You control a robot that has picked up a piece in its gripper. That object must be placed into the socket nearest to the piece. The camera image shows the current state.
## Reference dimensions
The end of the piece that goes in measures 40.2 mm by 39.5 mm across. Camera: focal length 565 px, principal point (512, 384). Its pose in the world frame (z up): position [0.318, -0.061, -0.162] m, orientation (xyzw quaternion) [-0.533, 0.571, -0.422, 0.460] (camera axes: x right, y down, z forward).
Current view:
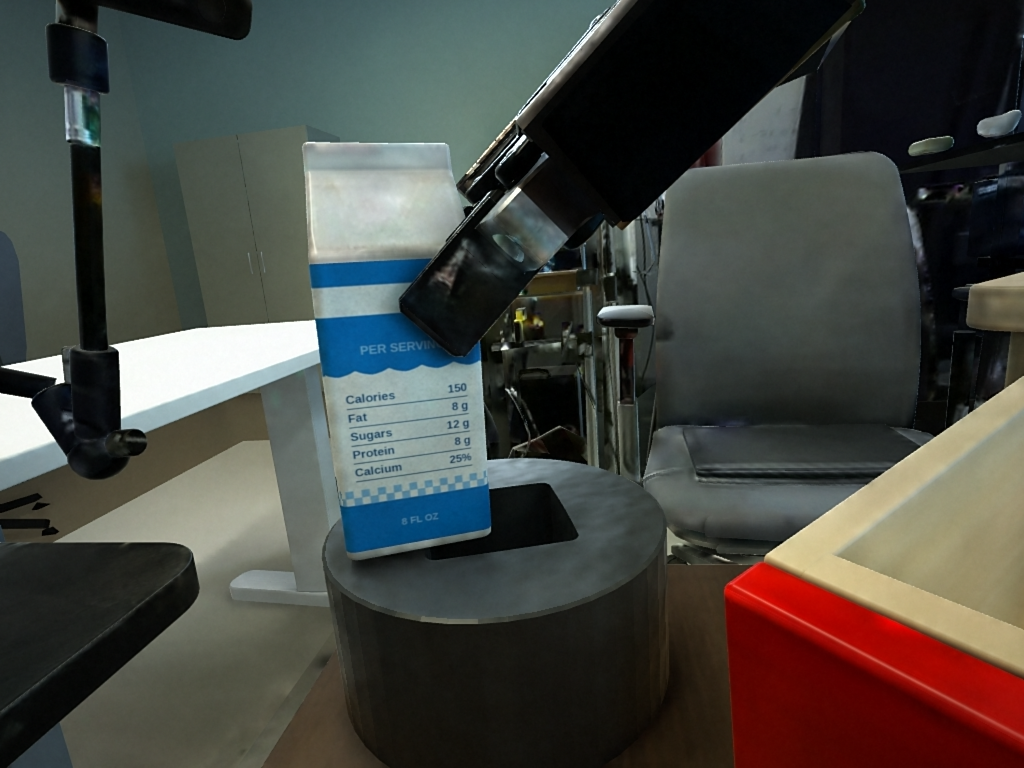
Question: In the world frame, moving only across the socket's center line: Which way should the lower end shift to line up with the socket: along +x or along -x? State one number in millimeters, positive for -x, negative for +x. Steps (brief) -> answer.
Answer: Move right ≈ 24.2 mm, along [0.14, -0.99, 0.00]
Move farther from the camera ≈ 1.1 mm, along [0.99, 0.14, 0.00]
x: 24.2 × 0.14 + 1.1 × 0.99 = 4.5 mm
So: -4.5

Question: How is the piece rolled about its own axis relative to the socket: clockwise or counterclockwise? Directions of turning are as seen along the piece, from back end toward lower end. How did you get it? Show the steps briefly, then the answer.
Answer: Across its lower end, its midline runs from (346, 532) to (477, 509)
Matched to the socket, that would run from (347, 528) to (479, 512)
So it's rolled about 8° counterclockwise
So: counterclockwise

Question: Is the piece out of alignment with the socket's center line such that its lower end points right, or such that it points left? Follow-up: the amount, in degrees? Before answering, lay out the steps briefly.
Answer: Lower end at (414, 520)
50 mm back along its center line: (398, 355)
If it were straight, that would be at (394, 356)
The difference has a component of 4.2 px right
At about 3.63 px/mm, that's 4.2 / 3.63 = 1.2 mm
Its back end leans asin(1.2 / 50) = 1° that way, so its lower end points left
So: left, 1 deg

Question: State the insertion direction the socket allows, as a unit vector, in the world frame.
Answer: [0.00, 0.00, -1.00]

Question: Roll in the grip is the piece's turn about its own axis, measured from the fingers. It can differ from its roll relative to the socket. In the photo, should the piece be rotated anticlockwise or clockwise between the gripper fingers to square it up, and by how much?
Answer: It should be rotated 4° clockwise between the fingers.

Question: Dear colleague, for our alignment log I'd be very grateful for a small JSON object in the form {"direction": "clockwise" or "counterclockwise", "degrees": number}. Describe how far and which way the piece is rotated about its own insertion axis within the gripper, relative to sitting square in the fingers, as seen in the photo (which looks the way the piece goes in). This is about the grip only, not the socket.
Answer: {"direction": "counterclockwise", "degrees": 4}

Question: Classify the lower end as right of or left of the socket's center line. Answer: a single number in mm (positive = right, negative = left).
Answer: -24.2

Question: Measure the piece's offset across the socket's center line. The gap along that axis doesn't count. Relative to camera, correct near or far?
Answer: Far

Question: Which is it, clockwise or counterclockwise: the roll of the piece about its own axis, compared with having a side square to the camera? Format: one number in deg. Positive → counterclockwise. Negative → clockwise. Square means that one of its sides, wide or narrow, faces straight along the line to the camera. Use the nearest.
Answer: 4
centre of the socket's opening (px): (494, 516)
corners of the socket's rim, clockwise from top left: (423, 497), (549, 481), (582, 539), (423, 562)
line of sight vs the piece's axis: 65 deg
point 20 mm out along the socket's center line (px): (489, 454)
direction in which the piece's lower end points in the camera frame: [0.05, 0.97, 0.22]
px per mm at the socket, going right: 3.2
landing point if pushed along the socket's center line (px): (415, 528)
